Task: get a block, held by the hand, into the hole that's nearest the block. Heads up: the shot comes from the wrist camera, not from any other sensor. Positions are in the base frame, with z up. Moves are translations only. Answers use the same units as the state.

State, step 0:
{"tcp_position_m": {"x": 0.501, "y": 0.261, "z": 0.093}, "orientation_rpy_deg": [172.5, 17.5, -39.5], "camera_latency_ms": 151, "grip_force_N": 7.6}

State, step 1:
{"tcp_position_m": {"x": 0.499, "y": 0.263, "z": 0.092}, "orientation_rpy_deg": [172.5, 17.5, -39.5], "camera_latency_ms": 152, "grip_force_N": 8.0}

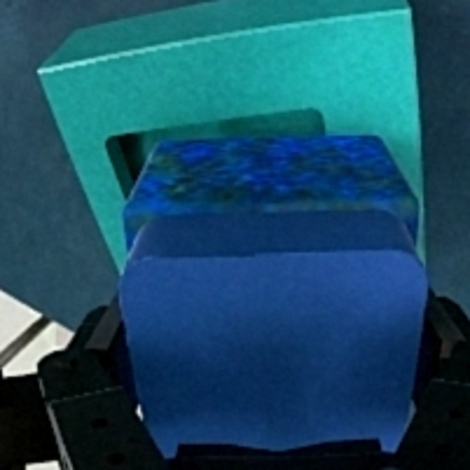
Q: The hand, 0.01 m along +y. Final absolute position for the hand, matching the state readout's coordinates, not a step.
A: {"x": 0.499, "y": 0.273, "z": 0.092}
